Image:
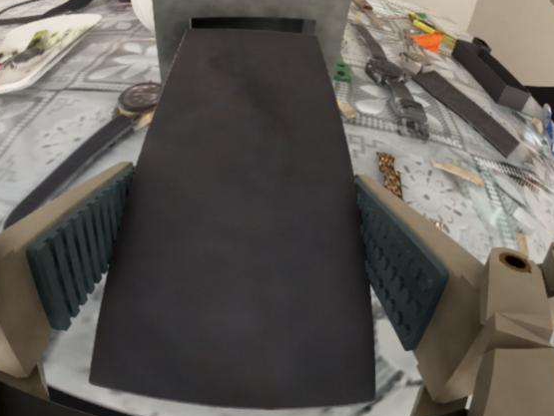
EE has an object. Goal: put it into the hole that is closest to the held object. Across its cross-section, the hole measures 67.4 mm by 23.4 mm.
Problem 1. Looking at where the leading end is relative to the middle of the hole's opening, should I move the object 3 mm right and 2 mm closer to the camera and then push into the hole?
No. Swing the object's rear end 12° right and 2° closer to the camera, pivoting on its leading end. Then make that move, and slide it straight in.
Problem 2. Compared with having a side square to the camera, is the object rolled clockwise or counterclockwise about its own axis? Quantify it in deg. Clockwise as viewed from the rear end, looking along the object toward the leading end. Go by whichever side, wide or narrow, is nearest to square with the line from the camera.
Counterclockwise, 2°
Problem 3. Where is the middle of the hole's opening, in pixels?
[253, 36]
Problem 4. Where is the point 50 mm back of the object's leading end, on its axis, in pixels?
[246, 110]
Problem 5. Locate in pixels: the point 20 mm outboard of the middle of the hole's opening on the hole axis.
[260, 52]
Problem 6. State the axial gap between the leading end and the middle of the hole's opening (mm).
8 mm
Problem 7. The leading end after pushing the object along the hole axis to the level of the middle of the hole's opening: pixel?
[248, 41]
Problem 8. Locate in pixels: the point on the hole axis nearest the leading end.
[256, 42]
